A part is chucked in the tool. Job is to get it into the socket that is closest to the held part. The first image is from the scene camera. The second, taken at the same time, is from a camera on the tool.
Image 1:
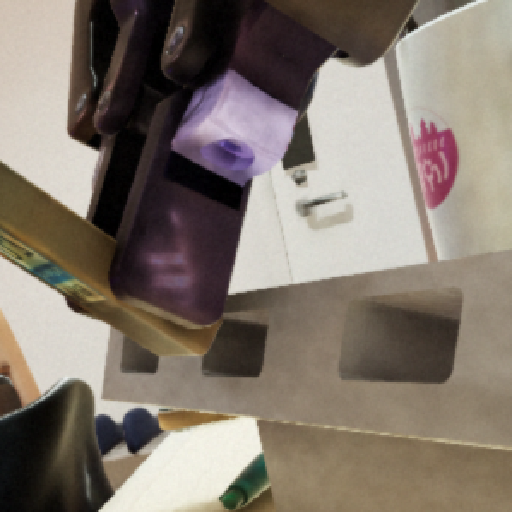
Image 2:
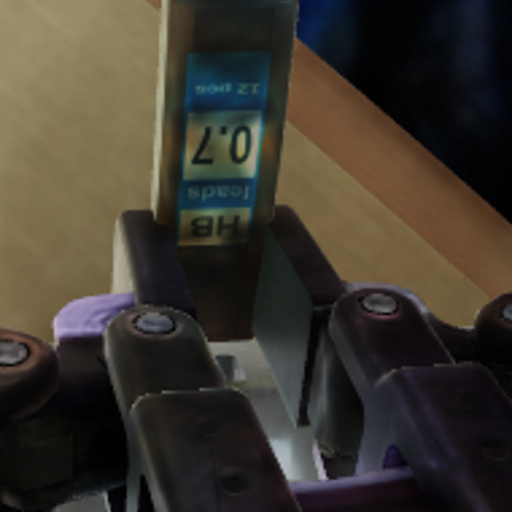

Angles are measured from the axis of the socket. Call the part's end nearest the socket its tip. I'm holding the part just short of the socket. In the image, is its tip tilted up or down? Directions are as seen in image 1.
Down
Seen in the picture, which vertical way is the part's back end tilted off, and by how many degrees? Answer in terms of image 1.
Up, 22°
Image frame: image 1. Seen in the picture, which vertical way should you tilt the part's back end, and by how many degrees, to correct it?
Down, 22°
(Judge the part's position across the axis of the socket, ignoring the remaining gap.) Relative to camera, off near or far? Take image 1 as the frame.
Far
